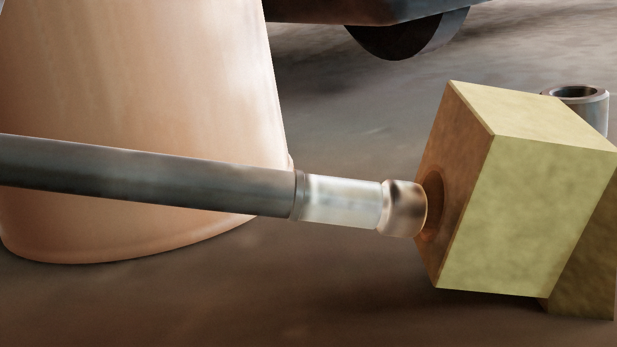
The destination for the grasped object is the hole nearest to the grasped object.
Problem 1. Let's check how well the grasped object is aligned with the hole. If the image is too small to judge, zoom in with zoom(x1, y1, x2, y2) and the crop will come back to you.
zoom(210, 50, 480, 320)
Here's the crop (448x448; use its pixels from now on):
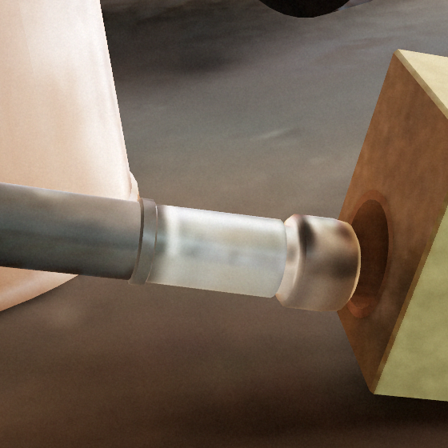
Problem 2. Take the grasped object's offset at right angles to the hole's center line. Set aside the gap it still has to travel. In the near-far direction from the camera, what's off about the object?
It's too far from the camera.
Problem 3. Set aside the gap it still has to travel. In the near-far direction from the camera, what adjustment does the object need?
Move it nearer the camera.
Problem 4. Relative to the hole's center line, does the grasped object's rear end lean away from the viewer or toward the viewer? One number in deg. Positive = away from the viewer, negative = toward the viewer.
0
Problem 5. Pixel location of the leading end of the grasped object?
x=346, y=267
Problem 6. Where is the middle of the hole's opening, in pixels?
x=365, y=253
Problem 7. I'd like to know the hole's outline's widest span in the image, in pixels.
110 px
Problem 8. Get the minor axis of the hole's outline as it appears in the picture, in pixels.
43 px
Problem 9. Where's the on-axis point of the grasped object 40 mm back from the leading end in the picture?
x=73, y=233
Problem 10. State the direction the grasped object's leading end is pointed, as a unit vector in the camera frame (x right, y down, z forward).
[0.98, 0.13, 0.18]
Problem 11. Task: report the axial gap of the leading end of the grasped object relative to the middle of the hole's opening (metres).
0.002 m
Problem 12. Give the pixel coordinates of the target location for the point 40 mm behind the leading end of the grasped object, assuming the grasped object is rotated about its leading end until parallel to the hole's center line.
x=73, y=234
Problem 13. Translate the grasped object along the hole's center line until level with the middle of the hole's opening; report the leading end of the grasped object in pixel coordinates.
x=358, y=268
